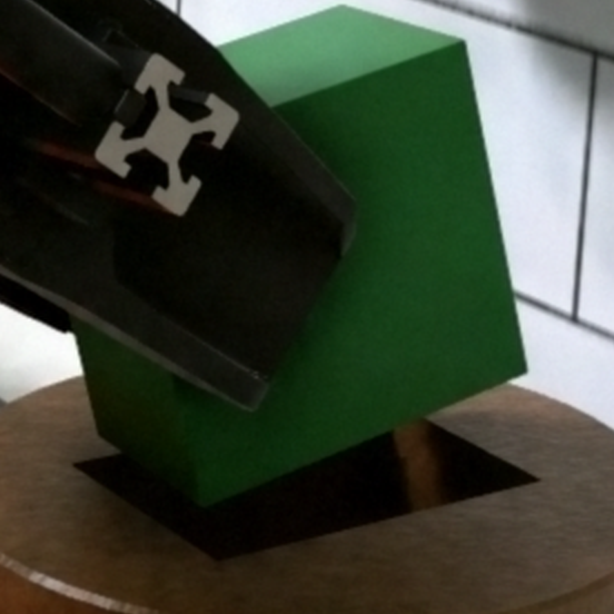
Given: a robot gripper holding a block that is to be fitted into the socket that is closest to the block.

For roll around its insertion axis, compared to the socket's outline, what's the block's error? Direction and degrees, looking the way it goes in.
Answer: Clockwise 7°
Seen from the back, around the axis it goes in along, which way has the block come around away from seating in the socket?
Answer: Clockwise
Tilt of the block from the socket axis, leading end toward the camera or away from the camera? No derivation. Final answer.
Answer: Away
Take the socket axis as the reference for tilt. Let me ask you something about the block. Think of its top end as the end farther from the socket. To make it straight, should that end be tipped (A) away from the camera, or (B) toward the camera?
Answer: A
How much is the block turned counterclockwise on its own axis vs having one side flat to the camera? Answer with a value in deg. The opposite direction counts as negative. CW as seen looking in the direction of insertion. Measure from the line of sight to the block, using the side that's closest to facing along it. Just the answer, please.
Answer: 23
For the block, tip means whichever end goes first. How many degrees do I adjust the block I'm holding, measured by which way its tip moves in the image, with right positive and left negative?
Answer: -13°
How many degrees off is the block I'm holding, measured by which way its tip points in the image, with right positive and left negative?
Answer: 13°
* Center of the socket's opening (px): (307, 472)
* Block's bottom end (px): (311, 405)
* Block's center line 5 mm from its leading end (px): (301, 361)
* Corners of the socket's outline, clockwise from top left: (70, 464), (383, 396), (543, 480), (217, 561)
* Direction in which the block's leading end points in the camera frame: [0.19, 0.94, 0.29]
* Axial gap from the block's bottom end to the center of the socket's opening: 7.4 mm
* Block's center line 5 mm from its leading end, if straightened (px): (313, 360)
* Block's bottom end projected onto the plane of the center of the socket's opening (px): (308, 471)
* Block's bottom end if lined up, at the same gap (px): (309, 406)
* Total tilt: 14°
